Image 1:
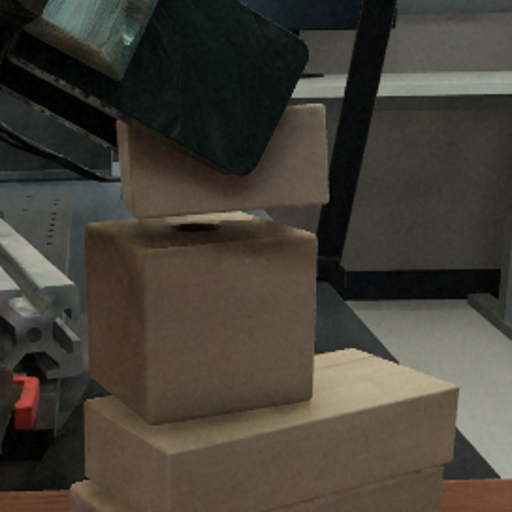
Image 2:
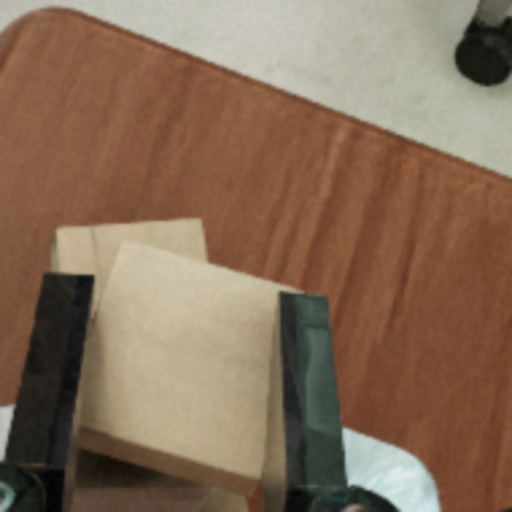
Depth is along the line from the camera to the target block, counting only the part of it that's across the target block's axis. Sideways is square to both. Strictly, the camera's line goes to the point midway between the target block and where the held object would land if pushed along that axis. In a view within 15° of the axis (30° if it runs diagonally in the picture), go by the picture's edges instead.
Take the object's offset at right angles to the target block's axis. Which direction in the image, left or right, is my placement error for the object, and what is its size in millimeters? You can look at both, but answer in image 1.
Right, 3.6 mm
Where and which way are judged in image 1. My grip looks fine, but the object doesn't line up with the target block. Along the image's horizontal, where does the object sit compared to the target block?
To the right of it.
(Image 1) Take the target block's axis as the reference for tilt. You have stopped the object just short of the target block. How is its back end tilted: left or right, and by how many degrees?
Left, 3°
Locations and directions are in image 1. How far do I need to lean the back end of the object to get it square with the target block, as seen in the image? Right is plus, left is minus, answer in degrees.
3°
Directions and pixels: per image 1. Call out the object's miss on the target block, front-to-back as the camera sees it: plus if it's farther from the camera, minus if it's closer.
-7.3 mm
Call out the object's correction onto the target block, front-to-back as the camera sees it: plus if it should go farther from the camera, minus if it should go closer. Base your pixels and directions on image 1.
+7.3 mm
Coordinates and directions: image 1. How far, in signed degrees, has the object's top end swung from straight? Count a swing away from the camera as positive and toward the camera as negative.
+4°
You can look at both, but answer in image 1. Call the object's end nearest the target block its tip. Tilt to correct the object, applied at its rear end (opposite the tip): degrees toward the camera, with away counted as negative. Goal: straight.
4°
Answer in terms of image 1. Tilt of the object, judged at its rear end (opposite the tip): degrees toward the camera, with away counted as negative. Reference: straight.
-4°
